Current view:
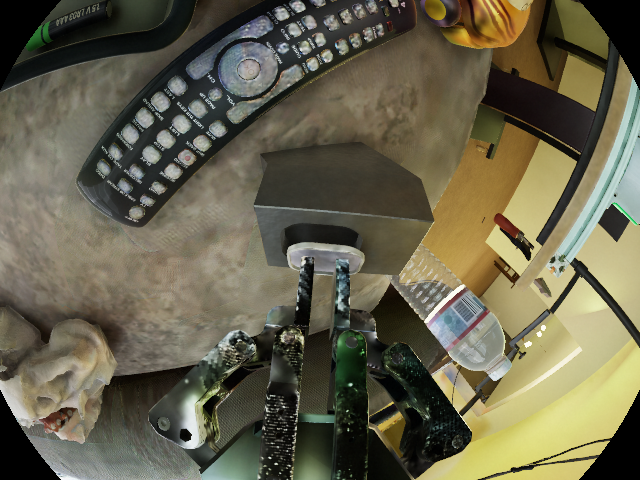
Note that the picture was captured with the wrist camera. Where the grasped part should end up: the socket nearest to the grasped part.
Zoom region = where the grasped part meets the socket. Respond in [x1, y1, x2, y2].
[240, 160, 410, 330]
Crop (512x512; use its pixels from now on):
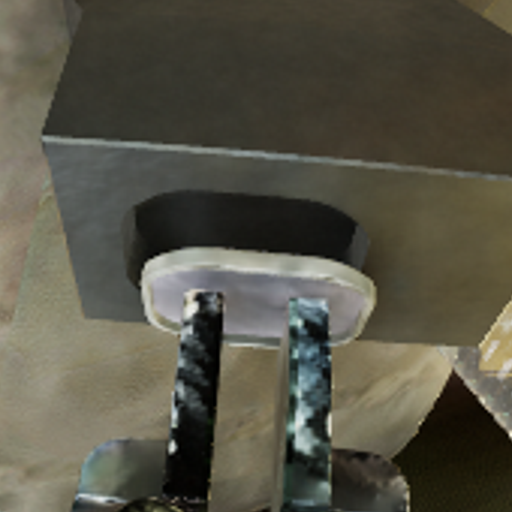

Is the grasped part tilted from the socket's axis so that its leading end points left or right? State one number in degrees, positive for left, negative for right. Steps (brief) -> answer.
Leading end at [256, 295]
10 mm back along its center line: [252, 347]
If it were straight, that would be at [253, 344]
The difference has a component of 0.9 px left
At about 5.79 px/mm, that's 0.9 / 5.79 = 0.2 mm
Its rear end leans asin(0.2 / 10) = 1° that way, so its leading end points right
=> -1

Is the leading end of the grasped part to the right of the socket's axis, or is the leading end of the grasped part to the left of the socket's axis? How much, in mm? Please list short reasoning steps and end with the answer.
Leading end at [256, 295], socket at [242, 261]
Gap along the axis ≈ 3.2 mm
Pushed straight in, it lands at [257, 280]
Its miss has a component of 16.5 px right
Scale that way ≈ 5.61 px/mm
Offset = 16.5 / 5.61 = 2.9 mm
=> right, 2.9 mm

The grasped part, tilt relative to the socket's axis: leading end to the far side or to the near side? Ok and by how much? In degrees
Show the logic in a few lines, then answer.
If it were straight, the grasped part would be seen about 58° from end-on
It's seen about 66° from end-on
Its rear end leans 66 - 58 = 8° to the far side, so its leading end points to the near side
=> near side, 8°

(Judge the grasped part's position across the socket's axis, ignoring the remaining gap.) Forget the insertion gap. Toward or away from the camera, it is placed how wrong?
Too far away from the camera
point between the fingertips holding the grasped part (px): [253, 330]
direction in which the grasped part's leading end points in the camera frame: [0.08, -0.88, 0.47]
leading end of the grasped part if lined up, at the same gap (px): [241, 276]
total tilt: 8°
